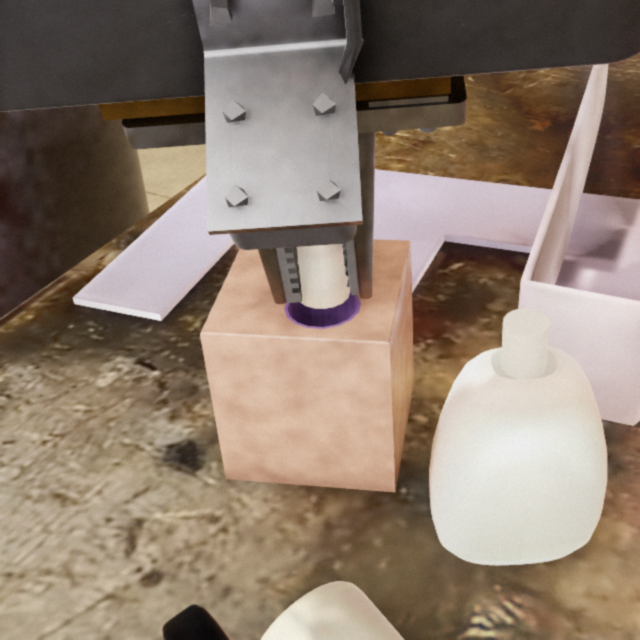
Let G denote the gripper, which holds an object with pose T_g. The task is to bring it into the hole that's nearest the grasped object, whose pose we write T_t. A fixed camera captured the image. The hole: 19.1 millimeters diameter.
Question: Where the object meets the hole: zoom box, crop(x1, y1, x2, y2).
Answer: crop(260, 260, 380, 380)
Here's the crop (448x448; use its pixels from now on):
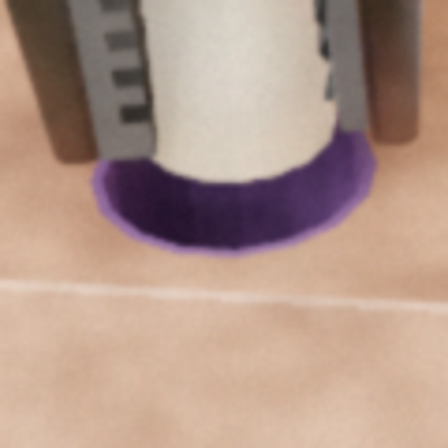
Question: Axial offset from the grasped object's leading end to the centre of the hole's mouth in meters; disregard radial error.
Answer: 0.0052 m
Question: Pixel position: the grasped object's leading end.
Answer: (237, 127)
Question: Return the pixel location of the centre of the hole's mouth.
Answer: (233, 172)
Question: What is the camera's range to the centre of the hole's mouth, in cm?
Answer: 26.9 cm
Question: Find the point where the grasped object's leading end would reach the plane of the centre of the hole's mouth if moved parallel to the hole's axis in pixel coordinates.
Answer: (242, 186)
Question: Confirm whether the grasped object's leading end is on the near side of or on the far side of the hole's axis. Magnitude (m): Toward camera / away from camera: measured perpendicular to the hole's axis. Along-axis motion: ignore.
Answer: 0.0019 m to the near side
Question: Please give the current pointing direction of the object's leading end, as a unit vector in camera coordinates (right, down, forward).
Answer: [0.08, 0.82, 0.57]
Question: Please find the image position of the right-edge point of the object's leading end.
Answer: (336, 118)
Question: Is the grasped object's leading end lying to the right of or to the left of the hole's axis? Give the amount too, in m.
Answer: 0.0005 m right
